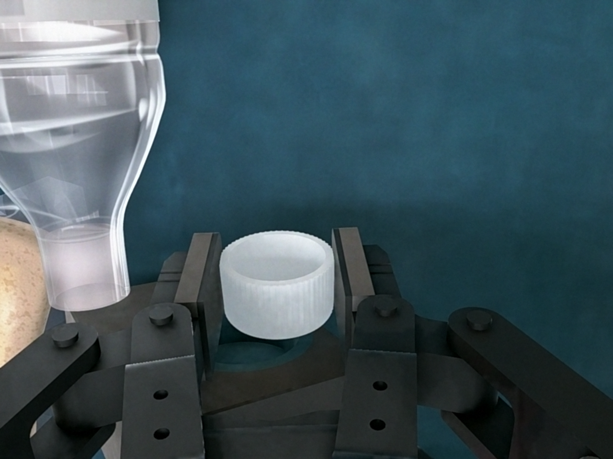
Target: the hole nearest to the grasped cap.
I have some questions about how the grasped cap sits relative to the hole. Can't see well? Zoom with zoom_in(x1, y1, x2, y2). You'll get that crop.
zoom_in(90, 79, 470, 459)
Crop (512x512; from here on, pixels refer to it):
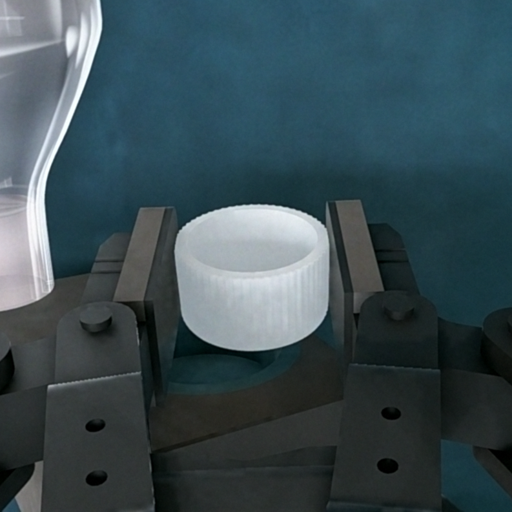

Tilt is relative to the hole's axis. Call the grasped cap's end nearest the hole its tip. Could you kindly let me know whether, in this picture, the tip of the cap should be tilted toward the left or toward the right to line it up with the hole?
The tip should be tilted toward the left.

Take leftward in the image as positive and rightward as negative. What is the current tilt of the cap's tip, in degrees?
-2°

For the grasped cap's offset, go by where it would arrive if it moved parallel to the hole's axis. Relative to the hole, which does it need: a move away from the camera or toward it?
away

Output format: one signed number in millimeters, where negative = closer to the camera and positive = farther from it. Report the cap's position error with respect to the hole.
-3.3

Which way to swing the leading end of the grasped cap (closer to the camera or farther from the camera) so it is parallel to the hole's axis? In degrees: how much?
closer, 9°

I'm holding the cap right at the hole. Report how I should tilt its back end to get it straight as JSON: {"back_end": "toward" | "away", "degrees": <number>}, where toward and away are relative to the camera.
{"back_end": "away", "degrees": 9}
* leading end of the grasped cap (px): [255, 311]
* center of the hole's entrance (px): [203, 346]
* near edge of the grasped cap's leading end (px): [258, 354]
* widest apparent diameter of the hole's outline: 157 px
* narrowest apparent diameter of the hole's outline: 70 px
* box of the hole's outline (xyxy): [124, 313, 281, 384]
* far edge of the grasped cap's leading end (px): [252, 274]
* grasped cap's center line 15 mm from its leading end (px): [252, 249]
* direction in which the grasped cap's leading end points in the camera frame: [0.02, 0.90, 0.44]
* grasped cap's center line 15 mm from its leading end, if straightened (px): [254, 244]
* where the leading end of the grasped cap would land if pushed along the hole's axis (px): [255, 351]
